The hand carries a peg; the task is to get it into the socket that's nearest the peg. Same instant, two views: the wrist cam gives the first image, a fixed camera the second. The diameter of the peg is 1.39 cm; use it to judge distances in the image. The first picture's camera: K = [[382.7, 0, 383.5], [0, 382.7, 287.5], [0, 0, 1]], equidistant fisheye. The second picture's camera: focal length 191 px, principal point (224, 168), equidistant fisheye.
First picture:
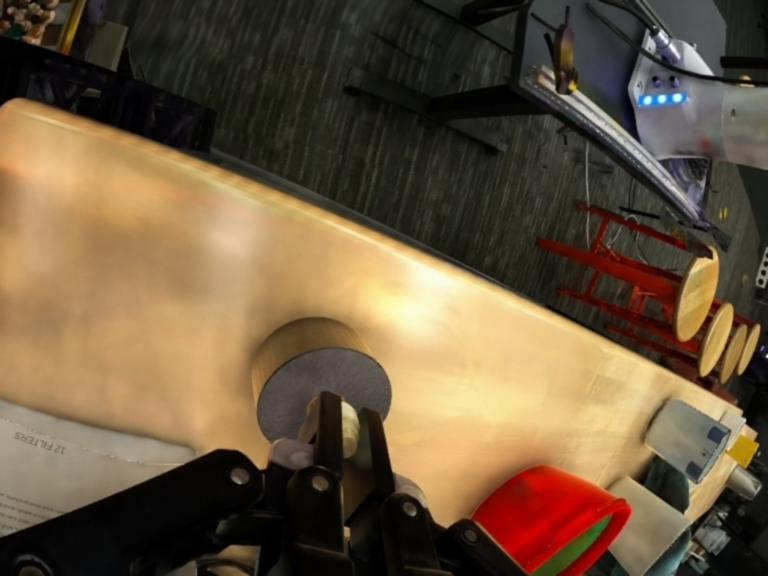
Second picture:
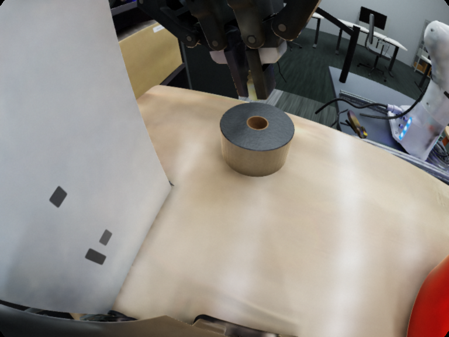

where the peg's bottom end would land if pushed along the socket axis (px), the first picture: (325, 391)
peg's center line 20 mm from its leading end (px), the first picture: (343, 446)

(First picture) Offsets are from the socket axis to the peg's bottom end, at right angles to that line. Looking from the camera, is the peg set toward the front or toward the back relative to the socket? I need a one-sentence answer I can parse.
It is set toward the front.
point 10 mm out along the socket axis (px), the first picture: (333, 424)
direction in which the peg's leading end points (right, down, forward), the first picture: [-0.21, -0.17, 0.96]
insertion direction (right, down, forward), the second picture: [0.05, 0.60, 0.80]
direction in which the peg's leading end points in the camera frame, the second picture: [0.19, 0.71, 0.67]
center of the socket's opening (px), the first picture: (327, 409)
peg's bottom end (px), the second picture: (257, 97)

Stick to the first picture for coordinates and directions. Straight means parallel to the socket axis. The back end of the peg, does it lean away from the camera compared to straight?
No

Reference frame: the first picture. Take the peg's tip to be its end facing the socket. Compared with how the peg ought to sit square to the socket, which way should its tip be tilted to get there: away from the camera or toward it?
Toward it
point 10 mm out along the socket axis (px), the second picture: (258, 112)
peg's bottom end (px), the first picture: (336, 416)
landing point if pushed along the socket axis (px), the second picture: (256, 115)
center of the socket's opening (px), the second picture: (257, 122)
